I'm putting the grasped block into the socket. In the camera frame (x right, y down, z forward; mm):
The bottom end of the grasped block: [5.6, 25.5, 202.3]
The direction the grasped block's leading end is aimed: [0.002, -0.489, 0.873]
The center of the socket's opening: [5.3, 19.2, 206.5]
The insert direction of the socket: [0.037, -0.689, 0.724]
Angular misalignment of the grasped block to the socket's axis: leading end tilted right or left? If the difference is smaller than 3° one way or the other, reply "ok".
ok

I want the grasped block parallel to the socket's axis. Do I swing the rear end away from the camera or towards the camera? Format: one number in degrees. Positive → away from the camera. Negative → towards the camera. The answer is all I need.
14

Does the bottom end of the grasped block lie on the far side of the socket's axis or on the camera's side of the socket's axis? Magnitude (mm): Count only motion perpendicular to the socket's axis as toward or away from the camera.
1.7 mm to the far side

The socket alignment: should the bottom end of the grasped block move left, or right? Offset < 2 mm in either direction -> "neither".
neither
